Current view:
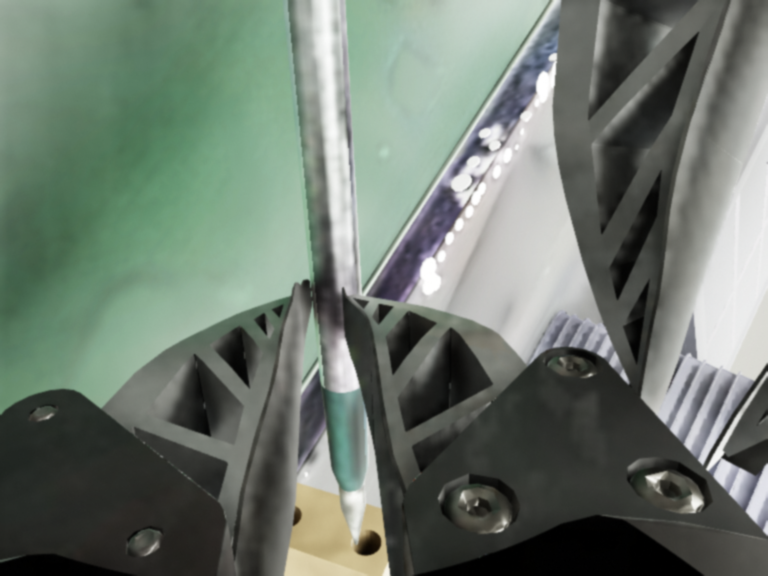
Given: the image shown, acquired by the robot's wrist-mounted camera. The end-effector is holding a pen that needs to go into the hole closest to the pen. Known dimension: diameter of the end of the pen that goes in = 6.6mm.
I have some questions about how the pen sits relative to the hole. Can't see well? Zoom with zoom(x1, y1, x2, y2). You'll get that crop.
zoom(290, 446, 420, 576)
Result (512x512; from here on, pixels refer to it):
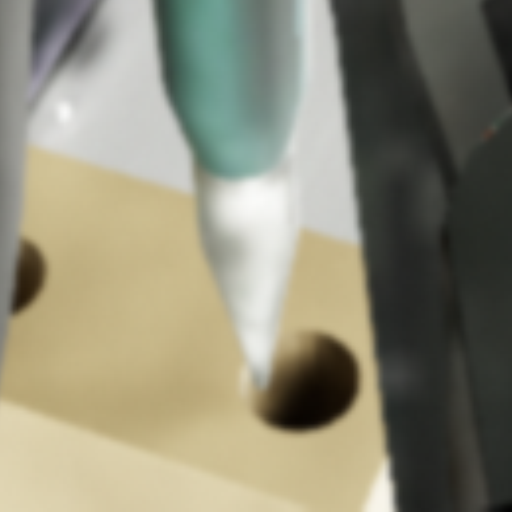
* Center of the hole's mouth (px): (300, 379)
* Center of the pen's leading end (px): (260, 383)
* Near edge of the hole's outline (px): (303, 432)
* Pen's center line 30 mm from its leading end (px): (235, 52)
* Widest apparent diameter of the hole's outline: 120 px
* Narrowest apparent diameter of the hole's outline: 101 px
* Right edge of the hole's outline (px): (360, 374)
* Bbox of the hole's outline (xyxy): [240, 330, 360, 432]
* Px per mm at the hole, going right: 14.1
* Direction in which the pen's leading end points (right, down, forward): [0.03, 0.90, 0.43]
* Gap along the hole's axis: 2 mm
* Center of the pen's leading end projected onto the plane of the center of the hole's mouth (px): (261, 403)
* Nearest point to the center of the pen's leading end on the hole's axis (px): (299, 359)
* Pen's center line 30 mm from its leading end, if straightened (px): (241, 56)
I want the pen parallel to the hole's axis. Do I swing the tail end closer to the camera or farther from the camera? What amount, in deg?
Closer, 1 degree
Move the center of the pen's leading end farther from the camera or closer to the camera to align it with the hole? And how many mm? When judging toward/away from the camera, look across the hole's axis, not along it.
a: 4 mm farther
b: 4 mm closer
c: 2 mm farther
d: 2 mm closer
c
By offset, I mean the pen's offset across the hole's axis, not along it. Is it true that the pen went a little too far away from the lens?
No
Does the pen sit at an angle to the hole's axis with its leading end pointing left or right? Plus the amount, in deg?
Right, 1 degree
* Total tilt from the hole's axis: 1 degree
